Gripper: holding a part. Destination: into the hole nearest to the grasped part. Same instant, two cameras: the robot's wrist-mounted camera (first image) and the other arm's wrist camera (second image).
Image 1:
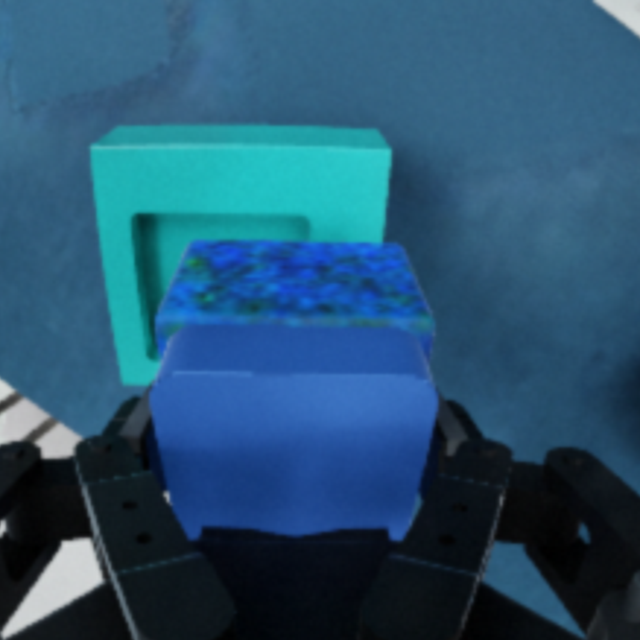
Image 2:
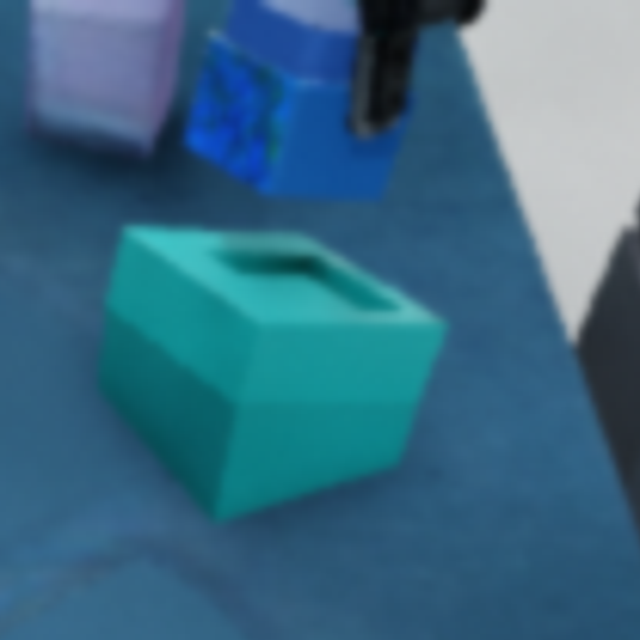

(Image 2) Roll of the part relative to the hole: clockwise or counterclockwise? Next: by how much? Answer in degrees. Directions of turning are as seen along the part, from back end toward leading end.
Counterclockwise, 1°
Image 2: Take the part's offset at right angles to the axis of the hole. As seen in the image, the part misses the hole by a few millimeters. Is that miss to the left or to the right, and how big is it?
To the left, 22.5 mm
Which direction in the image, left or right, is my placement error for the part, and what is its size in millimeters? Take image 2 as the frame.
Left, 22.5 mm
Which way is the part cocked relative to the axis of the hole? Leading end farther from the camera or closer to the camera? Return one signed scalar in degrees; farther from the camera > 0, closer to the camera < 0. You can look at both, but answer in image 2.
+1
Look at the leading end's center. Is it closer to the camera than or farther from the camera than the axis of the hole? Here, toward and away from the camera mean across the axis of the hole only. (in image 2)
Farther
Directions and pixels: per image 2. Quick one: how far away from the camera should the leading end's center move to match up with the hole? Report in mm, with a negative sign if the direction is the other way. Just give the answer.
-16.3
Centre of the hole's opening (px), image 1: [220, 294]
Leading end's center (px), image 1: [293, 335]
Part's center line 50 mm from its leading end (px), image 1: [293, 446]
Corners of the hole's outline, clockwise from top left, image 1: [129, 212], [310, 215], [303, 365], [147, 361]
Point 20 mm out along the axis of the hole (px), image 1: [214, 322]
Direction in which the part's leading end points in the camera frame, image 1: [-0.02, -0.48, 0.88]
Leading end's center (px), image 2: [282, 171]
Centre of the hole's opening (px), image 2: [303, 280]
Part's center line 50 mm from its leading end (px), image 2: [319, 42]
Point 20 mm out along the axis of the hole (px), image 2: [318, 233]
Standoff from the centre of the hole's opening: 35.9 mm
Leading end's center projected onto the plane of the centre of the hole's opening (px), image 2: [257, 256]
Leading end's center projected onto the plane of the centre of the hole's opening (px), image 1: [293, 282]
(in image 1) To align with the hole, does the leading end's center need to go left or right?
Left
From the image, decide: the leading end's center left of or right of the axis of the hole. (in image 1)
Right
